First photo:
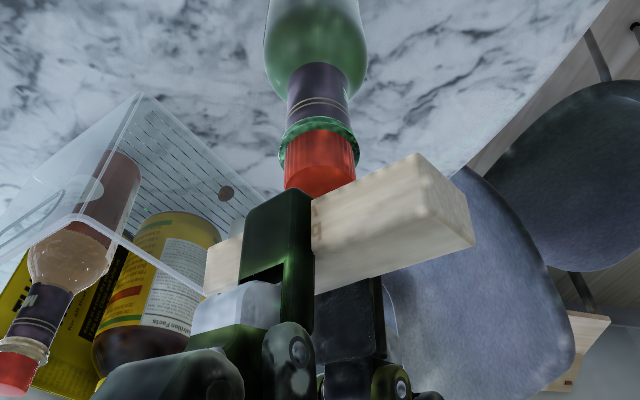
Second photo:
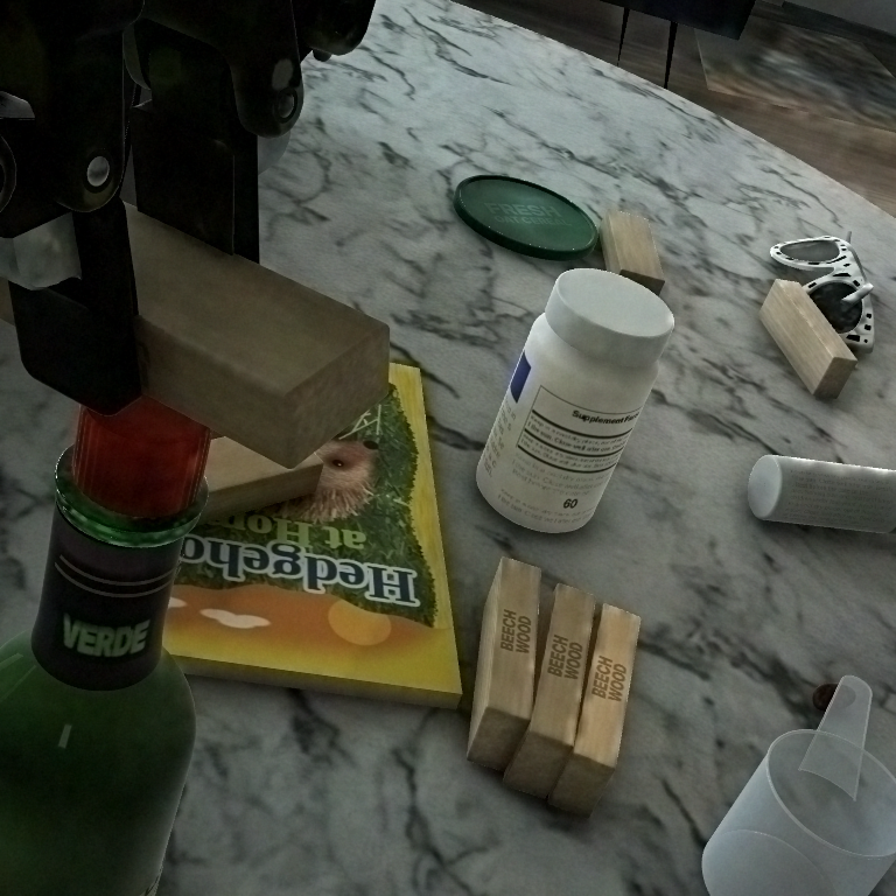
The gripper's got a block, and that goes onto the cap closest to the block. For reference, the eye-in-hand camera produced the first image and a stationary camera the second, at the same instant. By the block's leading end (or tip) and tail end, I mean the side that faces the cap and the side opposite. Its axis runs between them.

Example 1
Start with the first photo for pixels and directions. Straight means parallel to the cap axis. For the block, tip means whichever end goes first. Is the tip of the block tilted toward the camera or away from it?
toward
